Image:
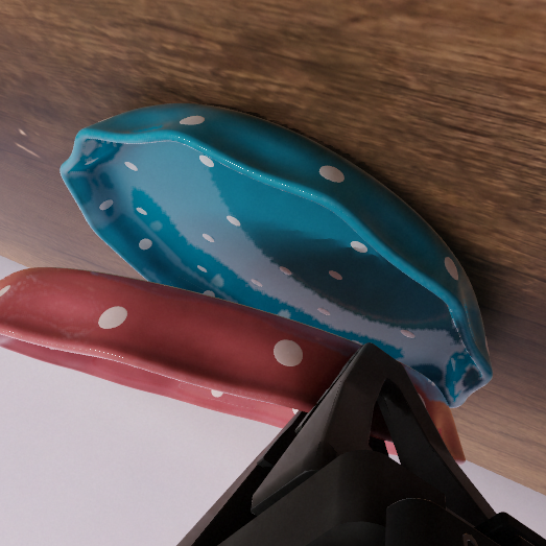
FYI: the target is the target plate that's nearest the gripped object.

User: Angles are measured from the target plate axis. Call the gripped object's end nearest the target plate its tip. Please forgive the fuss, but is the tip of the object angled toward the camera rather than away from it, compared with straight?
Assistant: Yes

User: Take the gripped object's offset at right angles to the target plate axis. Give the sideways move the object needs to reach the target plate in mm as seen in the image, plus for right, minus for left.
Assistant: +0.9 mm

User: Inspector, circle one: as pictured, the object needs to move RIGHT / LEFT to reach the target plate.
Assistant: Right

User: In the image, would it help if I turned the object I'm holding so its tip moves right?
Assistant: Yes
